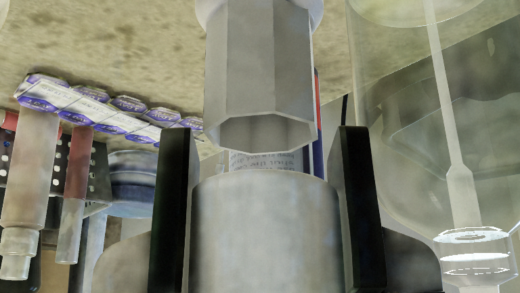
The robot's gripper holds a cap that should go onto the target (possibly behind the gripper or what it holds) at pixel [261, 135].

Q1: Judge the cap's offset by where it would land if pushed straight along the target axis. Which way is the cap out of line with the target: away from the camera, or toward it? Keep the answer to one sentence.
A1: It is out of line toward the camera.
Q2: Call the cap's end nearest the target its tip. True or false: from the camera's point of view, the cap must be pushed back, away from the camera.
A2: True
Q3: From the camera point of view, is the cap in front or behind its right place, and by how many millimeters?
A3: In front, 2.2 mm
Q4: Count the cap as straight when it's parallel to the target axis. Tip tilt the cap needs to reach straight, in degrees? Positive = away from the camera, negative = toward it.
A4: -4°
